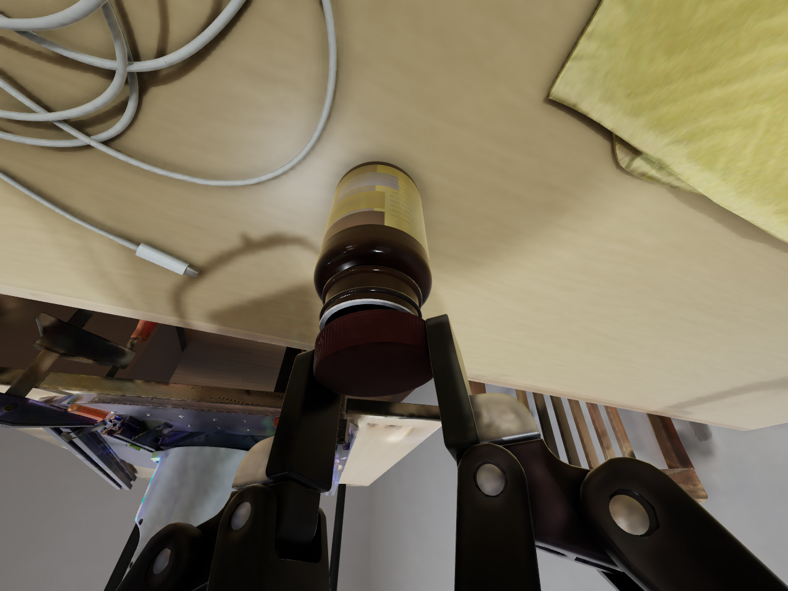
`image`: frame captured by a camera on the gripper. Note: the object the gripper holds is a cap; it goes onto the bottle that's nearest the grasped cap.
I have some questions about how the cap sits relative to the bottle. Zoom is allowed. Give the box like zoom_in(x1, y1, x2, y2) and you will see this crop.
zoom_in(290, 250, 490, 450)
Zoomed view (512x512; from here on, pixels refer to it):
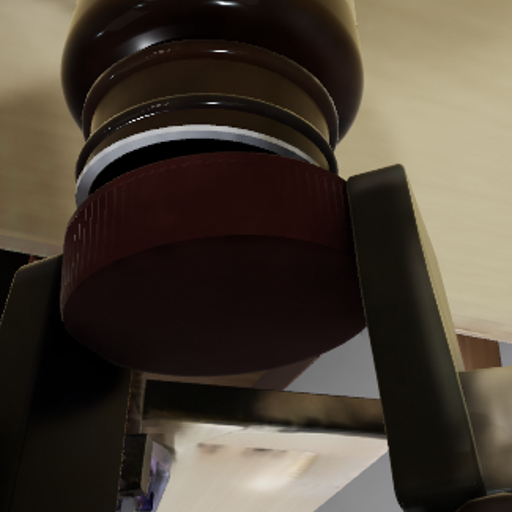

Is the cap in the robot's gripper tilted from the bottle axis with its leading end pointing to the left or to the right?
left

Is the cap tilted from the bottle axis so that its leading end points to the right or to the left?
left

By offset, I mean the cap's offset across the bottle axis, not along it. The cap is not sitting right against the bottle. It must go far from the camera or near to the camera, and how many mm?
Near to the camera, by 2.8 mm.

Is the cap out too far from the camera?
Yes

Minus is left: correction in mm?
-2.2 mm

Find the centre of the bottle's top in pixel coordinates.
(207, 212)

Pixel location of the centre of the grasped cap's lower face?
(221, 244)

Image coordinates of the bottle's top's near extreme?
(209, 128)

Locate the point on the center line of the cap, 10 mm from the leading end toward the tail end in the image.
(225, 313)

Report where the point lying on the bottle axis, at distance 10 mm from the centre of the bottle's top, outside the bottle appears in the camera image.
(203, 279)

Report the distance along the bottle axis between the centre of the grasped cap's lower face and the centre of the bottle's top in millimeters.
3.1 mm

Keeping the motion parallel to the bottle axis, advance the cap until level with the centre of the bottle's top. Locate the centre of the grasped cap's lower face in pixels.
(222, 224)

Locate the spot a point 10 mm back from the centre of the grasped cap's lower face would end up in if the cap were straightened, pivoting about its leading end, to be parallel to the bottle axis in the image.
(219, 313)
